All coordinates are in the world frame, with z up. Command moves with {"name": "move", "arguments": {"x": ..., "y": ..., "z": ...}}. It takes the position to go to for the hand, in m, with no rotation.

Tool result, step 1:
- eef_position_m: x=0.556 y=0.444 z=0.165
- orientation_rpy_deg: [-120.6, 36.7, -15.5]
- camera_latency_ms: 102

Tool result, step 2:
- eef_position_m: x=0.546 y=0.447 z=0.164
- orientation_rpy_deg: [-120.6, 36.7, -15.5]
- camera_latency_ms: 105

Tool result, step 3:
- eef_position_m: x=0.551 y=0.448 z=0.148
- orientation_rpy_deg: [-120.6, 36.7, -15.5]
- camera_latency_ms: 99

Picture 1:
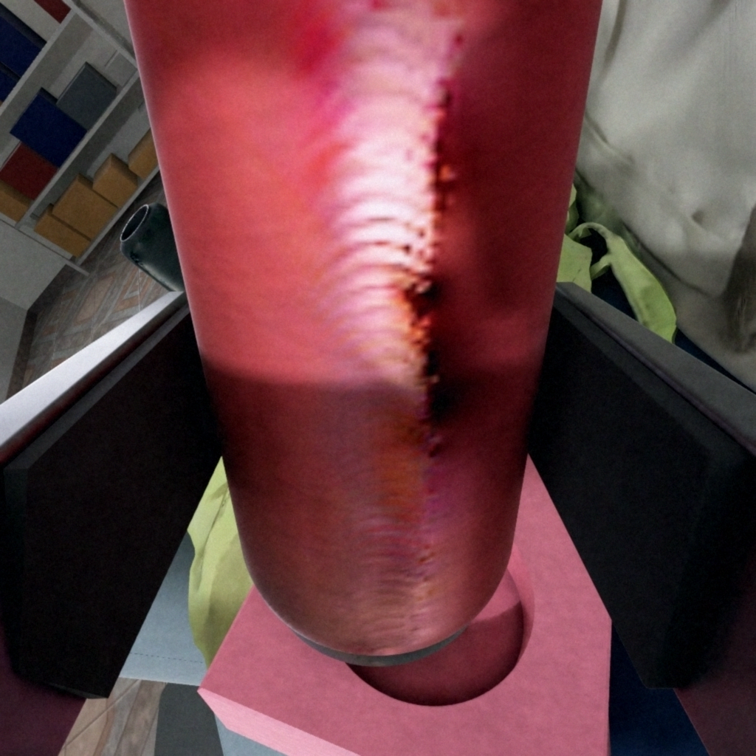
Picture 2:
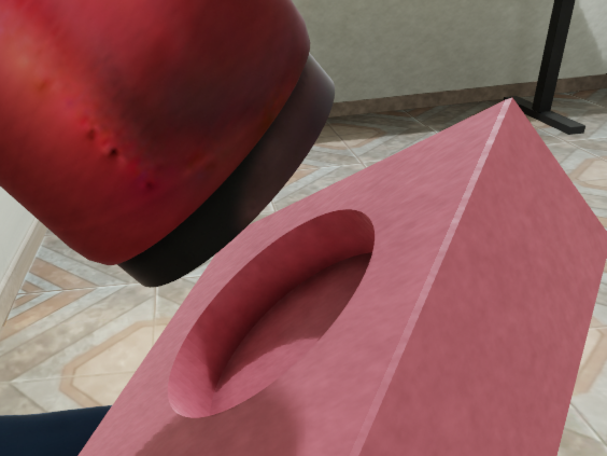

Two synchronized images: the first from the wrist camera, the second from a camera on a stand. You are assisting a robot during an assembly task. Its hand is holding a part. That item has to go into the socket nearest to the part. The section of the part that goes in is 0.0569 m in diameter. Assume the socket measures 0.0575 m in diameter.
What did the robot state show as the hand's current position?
x=0.551 y=0.448 z=0.148
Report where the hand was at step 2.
x=0.546 y=0.447 z=0.164
